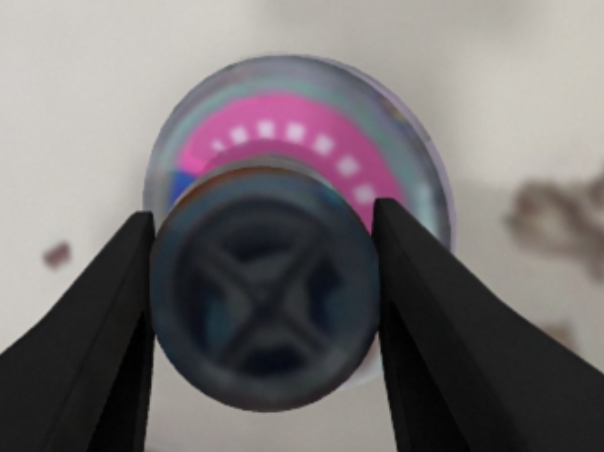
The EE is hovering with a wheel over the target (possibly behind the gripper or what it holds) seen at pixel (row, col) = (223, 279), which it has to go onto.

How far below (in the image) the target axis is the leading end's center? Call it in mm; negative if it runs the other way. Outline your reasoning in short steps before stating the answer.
Leading end at [262, 270], target at [279, 223]
Gap along the axis ≈ 8.1 mm
Pushed straight on, it lands at [280, 256]
Its miss has a component of 32.6 px down in the image
Scale that way ≈ 5.8 px/mm
Offset = 32.6 / 5.8 = 5.6 mm
=> +5.6

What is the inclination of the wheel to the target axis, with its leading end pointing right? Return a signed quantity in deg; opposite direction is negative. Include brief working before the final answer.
Leading end at [262, 270]
10 mm back along its center line: [263, 290]
If it were straight, that would be at [237, 290]
The difference has a component of 24.9 px right
At about 6.23 px/mm, that's 24.9 / 6.23 = 4.0 mm
Its back end leans asin(4.0 / 10) = 24° that way, so its leading end points left
=> -24
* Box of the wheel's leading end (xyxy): [153, 157, 373, 384]
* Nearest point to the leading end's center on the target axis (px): [261, 235]
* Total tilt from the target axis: 24°
